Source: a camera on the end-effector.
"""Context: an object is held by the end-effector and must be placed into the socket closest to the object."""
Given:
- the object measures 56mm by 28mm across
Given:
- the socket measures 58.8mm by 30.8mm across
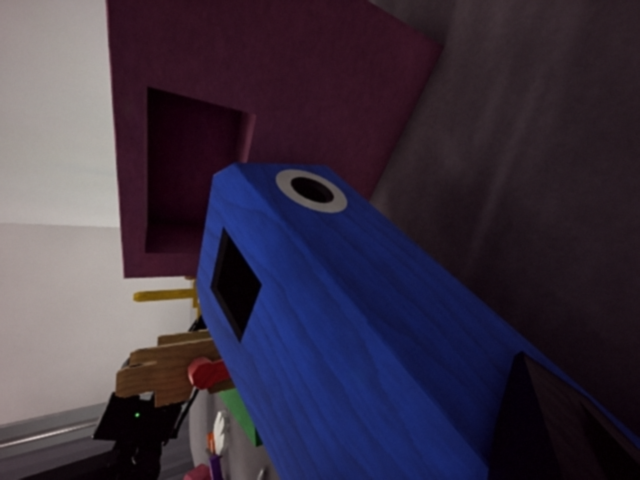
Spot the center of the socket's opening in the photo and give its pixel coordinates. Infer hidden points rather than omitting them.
(196, 189)

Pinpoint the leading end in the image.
(247, 230)

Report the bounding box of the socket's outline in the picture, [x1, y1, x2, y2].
[143, 85, 256, 253]

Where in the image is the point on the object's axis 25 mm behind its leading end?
(289, 288)

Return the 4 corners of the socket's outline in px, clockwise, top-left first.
(143, 85), (256, 114), (228, 253), (144, 253)

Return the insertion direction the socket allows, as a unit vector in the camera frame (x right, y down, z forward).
[-0.38, -0.61, 0.69]

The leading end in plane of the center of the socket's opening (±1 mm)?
No

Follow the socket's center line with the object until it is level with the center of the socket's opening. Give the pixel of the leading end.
(234, 193)

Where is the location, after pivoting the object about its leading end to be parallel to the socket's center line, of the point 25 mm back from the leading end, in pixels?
(267, 288)

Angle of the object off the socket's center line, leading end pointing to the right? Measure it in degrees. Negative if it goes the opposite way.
-14

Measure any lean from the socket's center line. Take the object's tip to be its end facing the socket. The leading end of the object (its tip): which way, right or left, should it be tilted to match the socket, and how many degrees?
Right, 14°

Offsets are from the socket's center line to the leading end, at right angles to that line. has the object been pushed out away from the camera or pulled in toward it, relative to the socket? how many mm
pushed out away from the camera, 4.1 mm

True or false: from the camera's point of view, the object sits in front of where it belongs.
False

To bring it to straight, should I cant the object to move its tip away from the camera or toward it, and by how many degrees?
Tip away from the camera, 10°
